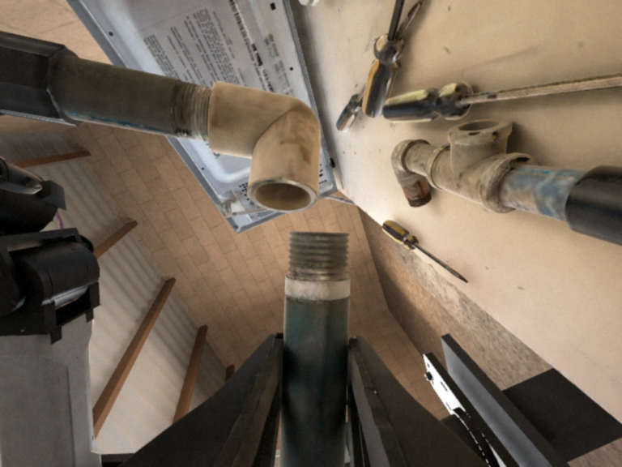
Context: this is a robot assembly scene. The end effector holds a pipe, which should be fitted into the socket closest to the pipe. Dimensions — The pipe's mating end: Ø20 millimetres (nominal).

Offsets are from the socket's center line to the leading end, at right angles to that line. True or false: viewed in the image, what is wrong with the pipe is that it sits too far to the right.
True
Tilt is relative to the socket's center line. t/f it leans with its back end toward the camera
false
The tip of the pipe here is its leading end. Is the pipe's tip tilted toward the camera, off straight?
Yes.
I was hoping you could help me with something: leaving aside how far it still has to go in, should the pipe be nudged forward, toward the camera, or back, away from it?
back
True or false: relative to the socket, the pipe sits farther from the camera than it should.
False
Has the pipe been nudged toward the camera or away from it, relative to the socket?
Toward it
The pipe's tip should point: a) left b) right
b
